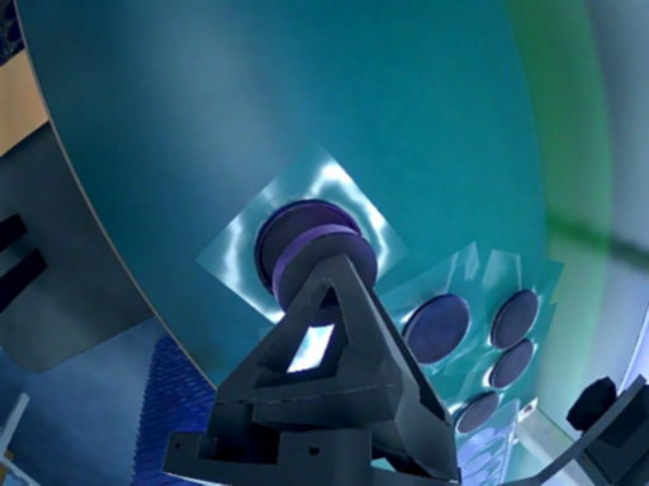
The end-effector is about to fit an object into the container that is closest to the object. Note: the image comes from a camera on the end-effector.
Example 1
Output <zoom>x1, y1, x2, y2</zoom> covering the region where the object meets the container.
<zoom>180, 180, 400, 400</zoom>
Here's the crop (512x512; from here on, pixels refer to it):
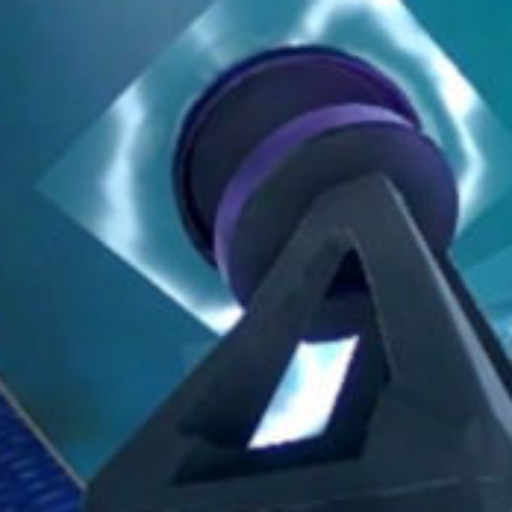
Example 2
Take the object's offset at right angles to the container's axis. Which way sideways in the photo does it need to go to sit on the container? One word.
left
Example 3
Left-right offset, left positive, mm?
-2.2 mm
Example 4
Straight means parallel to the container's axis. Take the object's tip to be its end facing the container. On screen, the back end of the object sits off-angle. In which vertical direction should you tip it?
Up
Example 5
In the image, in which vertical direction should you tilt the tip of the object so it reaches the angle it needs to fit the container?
Down
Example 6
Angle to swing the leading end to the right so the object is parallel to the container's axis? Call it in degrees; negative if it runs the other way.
8.2
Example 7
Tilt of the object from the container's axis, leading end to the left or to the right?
left
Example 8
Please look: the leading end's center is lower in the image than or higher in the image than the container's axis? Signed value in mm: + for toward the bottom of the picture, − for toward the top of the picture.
4.1
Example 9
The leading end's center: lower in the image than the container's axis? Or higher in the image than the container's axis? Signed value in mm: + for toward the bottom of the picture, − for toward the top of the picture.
4.1
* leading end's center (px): (329, 216)
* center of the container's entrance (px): (307, 181)
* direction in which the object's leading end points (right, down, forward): [-0.42, -0.40, 0.82]
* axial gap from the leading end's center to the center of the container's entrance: 11.3 mm
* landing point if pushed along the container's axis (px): (316, 196)
